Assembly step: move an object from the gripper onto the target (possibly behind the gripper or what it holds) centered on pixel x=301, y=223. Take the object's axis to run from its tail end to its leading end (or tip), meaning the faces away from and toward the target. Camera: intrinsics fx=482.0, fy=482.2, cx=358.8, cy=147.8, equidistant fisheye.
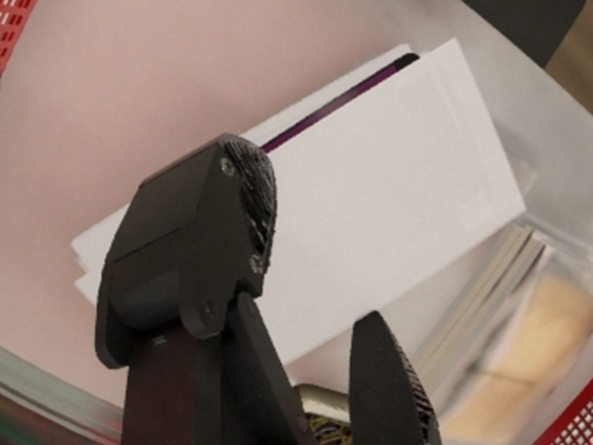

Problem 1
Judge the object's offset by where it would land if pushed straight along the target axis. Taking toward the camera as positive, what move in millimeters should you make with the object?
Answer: 4.8 mm
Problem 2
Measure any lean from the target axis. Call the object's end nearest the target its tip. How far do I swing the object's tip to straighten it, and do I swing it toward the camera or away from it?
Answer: 7°, away from the camera
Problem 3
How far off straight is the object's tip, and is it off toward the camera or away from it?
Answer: 7°, toward the camera
